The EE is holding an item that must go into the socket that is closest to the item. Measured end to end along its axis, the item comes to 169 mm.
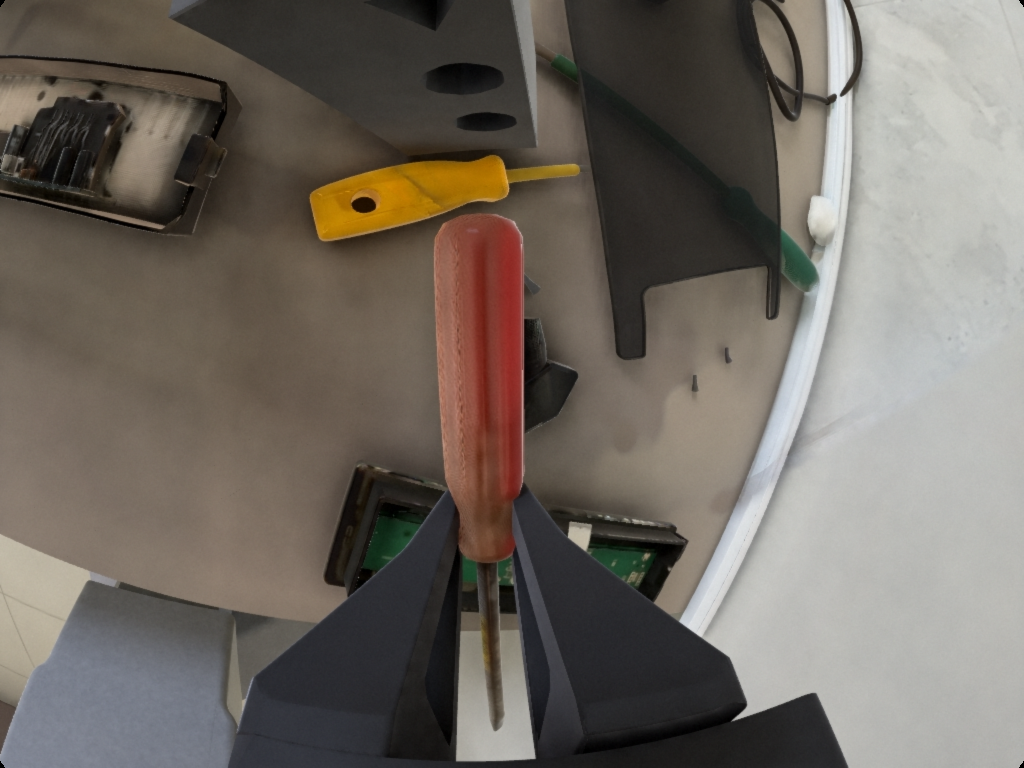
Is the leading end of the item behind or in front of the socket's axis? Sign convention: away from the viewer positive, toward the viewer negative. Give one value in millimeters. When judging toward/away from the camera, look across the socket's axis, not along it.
-10.6
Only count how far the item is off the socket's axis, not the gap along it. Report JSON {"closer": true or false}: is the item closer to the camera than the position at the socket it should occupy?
{"closer": true}
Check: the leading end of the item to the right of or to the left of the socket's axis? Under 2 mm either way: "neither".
Right
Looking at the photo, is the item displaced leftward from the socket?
No
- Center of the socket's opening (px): [462, 80]
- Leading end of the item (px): [478, 213]
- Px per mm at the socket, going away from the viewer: 1.6
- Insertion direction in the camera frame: [-0.01, -0.96, -0.27]
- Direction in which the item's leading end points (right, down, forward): [-0.01, -0.96, -0.28]
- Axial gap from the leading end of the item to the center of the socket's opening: 34.1 mm
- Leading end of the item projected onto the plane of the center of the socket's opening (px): [478, 60]
